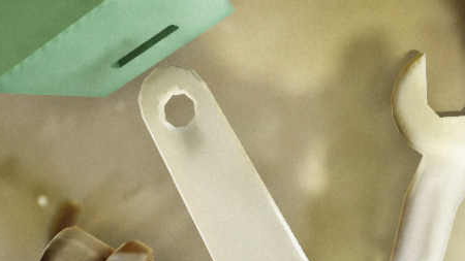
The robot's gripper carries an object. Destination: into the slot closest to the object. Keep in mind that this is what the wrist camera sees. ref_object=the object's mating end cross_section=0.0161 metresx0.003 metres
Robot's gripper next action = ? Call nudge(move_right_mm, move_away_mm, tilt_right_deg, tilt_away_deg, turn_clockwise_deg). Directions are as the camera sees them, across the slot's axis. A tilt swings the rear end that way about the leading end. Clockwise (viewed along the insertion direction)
nudge(-0.1, 12.1, 1, 0, -7)
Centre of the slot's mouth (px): (144, 47)
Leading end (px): (157, 69)
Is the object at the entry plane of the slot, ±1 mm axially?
No
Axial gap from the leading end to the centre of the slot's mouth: 9.3 mm
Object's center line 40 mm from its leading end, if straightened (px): (250, 238)
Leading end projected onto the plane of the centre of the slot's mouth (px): (136, 31)
